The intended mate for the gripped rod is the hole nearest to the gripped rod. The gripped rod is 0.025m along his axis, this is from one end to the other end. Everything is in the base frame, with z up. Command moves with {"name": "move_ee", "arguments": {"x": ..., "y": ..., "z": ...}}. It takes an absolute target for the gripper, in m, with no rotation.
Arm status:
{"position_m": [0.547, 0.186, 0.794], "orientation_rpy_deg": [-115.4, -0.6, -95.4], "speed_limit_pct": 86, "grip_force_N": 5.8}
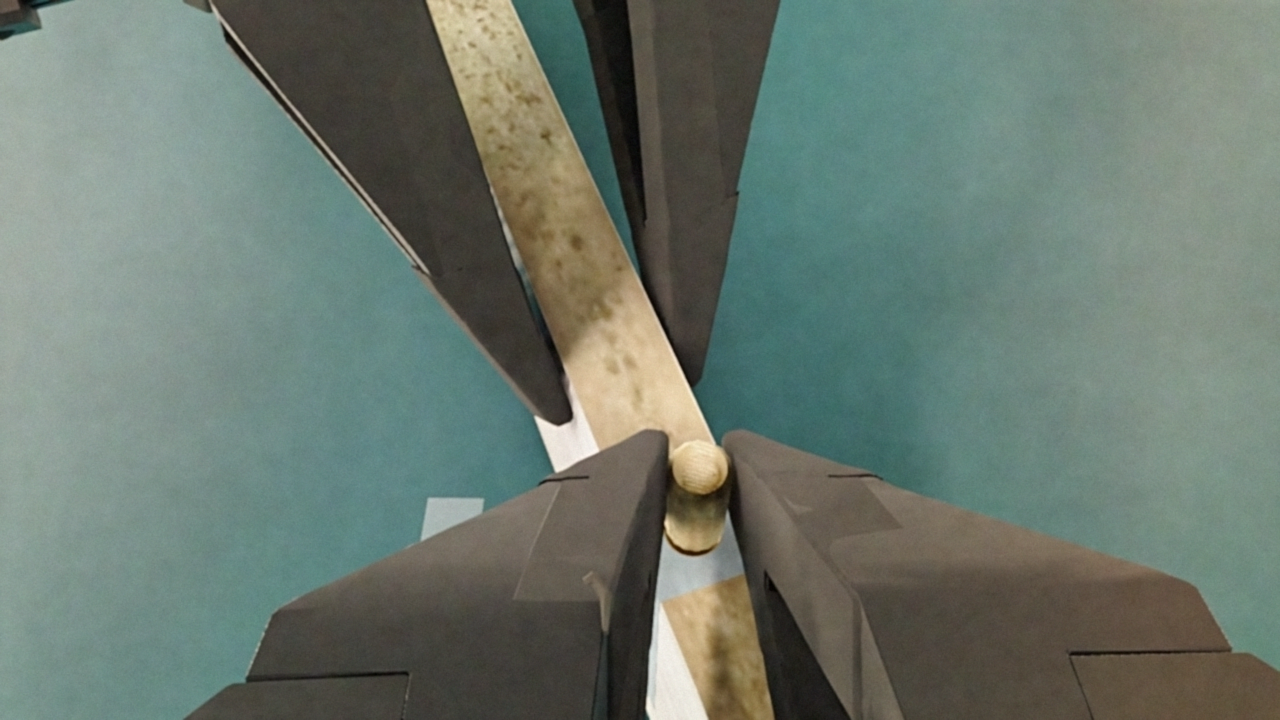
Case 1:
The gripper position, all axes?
[0.547, 0.186, 0.794]
